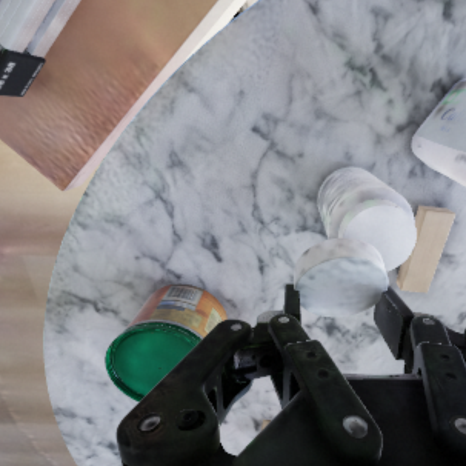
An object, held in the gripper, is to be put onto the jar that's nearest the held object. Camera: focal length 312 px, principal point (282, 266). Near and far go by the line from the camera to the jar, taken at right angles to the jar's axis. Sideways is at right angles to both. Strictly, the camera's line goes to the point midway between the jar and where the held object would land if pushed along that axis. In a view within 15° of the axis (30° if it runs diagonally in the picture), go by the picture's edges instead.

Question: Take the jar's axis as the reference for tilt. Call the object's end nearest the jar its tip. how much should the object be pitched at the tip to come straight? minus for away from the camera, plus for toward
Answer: -16.2°

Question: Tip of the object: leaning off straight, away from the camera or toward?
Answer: Toward

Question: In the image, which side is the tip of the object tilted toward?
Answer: Right

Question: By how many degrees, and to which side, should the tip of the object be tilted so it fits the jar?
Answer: 8.5° to the left

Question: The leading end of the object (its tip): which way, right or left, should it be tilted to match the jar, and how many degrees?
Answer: Left, 8.5°

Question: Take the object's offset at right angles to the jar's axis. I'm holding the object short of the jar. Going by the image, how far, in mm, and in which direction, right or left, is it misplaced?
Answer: 27 mm, left

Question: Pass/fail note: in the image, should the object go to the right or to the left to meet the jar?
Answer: To the right
